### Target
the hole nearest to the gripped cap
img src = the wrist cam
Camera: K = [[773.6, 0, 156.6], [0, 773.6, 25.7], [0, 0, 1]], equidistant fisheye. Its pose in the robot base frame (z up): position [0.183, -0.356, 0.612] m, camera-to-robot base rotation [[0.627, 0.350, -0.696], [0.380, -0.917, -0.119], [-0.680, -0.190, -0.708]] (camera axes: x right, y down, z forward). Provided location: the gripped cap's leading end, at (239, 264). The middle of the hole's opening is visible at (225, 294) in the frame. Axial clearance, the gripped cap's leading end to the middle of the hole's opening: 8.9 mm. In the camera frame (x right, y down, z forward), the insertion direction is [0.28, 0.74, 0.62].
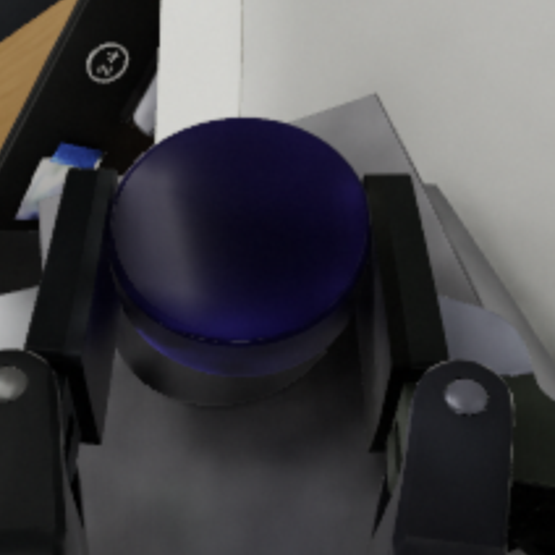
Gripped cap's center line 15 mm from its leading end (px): (240, 220)
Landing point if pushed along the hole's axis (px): (249, 289)
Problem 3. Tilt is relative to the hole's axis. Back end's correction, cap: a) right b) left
b
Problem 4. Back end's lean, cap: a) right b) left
a
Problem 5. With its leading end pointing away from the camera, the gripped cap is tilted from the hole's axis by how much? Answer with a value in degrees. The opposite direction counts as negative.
9
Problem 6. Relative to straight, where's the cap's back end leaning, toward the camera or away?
It's leaning toward the camera.
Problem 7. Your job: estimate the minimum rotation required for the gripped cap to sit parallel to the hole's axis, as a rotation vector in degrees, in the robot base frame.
[5, -9, 8]
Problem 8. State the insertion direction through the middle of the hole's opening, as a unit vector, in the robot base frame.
[0.00, -0.64, -0.76]
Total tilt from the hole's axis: 13°
